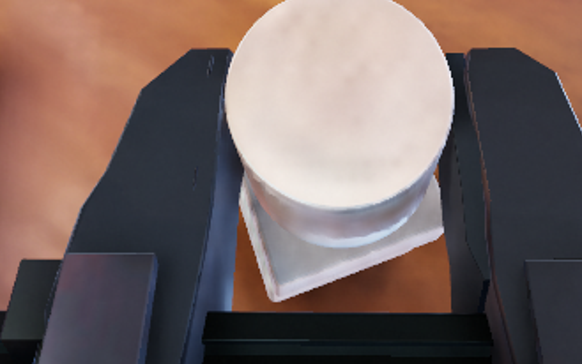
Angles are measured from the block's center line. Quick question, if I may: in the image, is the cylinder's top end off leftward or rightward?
It is off 4° leftward.
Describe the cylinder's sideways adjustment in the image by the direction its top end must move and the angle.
Right, 4°
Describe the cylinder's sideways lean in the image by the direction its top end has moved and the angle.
Left, 4°
